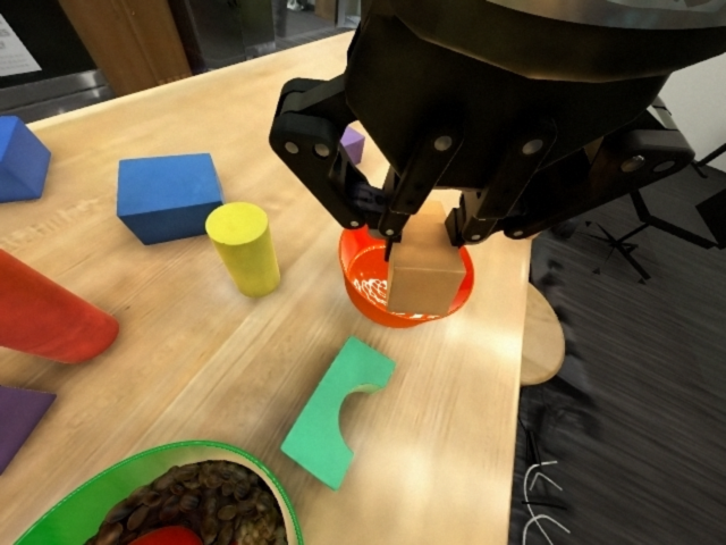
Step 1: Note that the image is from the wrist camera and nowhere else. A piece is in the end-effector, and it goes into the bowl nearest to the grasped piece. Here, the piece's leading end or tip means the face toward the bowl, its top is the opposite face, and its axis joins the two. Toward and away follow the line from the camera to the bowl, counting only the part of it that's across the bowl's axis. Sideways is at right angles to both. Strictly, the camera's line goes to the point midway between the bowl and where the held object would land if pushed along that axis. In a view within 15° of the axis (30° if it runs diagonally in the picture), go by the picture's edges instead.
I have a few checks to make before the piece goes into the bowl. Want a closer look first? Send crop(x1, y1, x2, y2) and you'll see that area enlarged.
crop(170, 130, 550, 510)
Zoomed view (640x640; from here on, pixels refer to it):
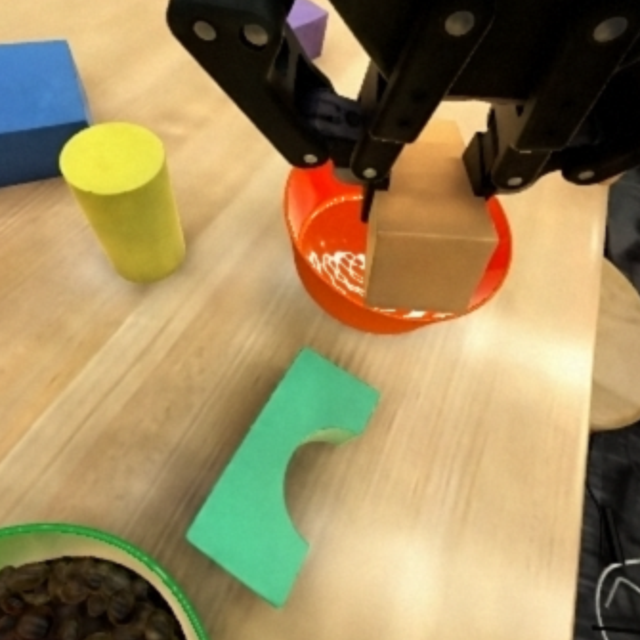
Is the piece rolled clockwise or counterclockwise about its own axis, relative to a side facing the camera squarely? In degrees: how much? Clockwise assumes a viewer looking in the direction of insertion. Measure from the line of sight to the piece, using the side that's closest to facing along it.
Counterclockwise, 14°
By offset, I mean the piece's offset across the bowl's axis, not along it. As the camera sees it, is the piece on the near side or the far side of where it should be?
the near side
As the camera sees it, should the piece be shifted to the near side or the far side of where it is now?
the far side
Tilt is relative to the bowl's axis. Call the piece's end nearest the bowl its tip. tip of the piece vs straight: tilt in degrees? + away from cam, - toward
-7°
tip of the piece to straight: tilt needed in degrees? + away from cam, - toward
+7°
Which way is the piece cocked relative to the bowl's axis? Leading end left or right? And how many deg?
Right, 13°
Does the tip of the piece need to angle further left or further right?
Further left
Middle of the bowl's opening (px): (401, 210)
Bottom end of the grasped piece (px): (405, 241)
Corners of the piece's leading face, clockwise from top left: (362, 186), (436, 191), (464, 315), (363, 308)
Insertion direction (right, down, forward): [-0.18, 0.54, 0.82]
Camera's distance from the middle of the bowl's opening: 20.8 cm
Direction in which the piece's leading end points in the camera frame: [-0.03, 0.71, 0.70]
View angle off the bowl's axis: 43°
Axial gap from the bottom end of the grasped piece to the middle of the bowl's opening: 13.5 mm
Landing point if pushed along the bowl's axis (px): (395, 256)
